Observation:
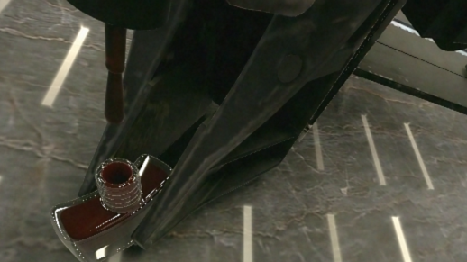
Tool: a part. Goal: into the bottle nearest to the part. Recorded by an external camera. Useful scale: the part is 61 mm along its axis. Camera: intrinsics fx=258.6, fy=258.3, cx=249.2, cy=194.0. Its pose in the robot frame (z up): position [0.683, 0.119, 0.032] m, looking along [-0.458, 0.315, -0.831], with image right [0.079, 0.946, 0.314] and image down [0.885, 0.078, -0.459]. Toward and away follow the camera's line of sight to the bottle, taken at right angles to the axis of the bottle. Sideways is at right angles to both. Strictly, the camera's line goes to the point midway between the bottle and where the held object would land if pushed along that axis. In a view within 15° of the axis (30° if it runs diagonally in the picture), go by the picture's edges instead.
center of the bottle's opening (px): (117, 172)
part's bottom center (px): (114, 119)
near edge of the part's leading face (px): (115, 126)
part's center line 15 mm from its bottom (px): (115, 58)
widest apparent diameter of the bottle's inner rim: 29 px
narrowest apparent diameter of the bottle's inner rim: 22 px
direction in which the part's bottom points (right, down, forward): [-0.41, 0.50, 0.76]
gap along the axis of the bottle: 2.1 cm
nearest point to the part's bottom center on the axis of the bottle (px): (106, 122)
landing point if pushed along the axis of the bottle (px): (123, 170)
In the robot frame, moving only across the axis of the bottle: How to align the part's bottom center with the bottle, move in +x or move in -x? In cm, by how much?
0.1 cm +x
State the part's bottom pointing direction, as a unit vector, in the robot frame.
[0.06, -0.11, -0.99]
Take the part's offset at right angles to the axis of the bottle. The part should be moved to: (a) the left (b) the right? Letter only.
a
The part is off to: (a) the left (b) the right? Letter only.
b
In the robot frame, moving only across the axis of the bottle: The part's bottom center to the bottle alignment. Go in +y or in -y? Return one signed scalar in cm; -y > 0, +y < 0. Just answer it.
0.1
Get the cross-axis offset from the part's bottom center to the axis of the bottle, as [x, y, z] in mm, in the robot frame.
[1.0, -1.4, 0.0]
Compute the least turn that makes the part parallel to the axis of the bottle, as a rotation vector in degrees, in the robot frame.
[6, 3, 0]
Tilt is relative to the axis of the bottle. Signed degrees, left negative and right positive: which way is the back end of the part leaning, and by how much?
+6.8°
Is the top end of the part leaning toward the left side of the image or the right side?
Right side
